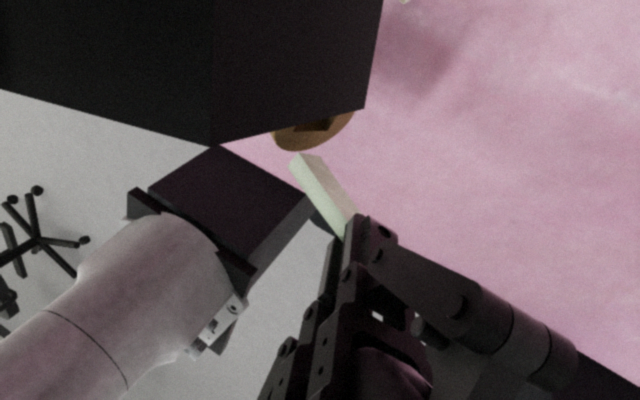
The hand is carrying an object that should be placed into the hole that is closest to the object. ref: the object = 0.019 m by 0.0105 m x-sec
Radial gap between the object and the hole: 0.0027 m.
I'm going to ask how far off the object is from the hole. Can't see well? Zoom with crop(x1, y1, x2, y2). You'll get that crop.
crop(180, 80, 380, 280)
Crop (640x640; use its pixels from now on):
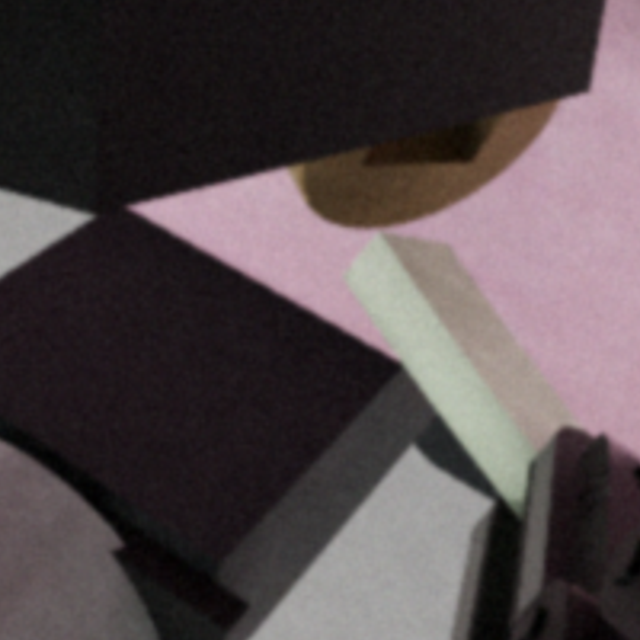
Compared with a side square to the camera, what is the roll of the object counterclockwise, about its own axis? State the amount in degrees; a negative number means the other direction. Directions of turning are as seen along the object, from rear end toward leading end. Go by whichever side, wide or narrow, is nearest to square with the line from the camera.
+24
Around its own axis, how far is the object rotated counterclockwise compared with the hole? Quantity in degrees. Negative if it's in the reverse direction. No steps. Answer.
-18
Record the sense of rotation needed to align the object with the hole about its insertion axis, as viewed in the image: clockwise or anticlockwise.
anticlockwise
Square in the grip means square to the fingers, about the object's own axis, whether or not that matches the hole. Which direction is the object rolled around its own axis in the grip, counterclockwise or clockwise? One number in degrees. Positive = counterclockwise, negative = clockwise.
-8
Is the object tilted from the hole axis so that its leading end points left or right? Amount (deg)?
left, 7°
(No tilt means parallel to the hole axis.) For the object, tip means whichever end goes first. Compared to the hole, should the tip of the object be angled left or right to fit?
Right.
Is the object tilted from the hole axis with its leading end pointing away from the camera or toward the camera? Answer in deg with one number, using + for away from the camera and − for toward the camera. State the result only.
0
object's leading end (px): (396, 259)
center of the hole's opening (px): (438, 130)
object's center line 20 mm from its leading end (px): (467, 350)
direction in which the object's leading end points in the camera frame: [-0.56, -0.74, 0.38]
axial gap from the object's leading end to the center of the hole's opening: 16 mm
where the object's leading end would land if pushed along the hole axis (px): (353, 186)
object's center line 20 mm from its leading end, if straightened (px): (454, 359)
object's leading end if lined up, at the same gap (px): (484, 202)
